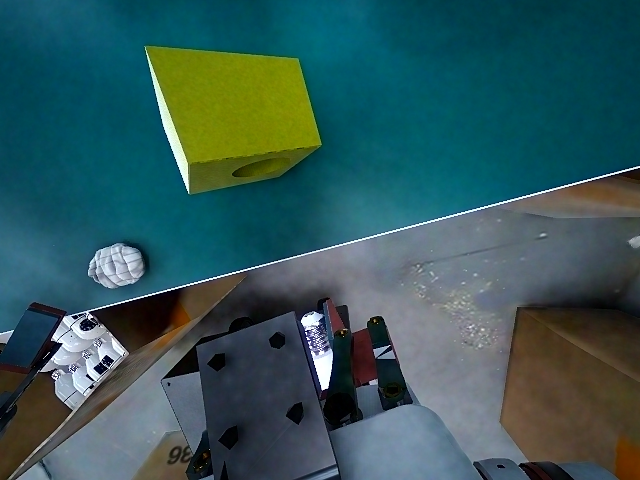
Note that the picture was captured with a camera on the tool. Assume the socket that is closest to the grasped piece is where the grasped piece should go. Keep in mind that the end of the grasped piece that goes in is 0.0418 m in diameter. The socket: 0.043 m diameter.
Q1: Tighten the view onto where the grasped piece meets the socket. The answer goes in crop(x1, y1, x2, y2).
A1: crop(150, 70, 440, 360)
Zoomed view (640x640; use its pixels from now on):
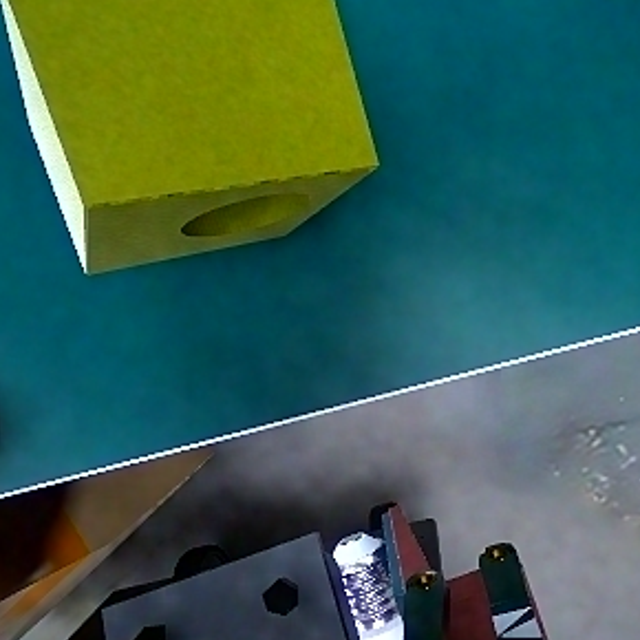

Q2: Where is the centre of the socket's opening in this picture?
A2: (248, 216)

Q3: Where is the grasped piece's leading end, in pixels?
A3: (350, 538)

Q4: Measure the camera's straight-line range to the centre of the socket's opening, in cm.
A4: 17.4 cm

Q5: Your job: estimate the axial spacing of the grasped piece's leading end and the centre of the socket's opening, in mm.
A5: 115.9 mm

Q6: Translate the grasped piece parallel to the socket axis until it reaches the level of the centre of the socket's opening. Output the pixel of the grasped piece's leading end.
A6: (248, 214)

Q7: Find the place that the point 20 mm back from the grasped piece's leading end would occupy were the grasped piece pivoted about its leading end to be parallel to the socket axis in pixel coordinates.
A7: (366, 587)

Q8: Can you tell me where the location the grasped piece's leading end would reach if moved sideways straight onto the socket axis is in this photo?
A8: (349, 535)

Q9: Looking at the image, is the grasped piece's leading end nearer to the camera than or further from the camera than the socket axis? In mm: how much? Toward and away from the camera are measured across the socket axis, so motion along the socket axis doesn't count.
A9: Can't tell exactly from this view: somewhere between 11.0 mm nearer and 3.0 mm further. I'd look again from closer, or from another side.

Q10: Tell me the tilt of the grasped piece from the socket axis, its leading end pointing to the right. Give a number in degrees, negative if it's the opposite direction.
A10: -2

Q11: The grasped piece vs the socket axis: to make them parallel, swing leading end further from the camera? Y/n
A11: no

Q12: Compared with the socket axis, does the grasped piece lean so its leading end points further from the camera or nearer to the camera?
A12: further
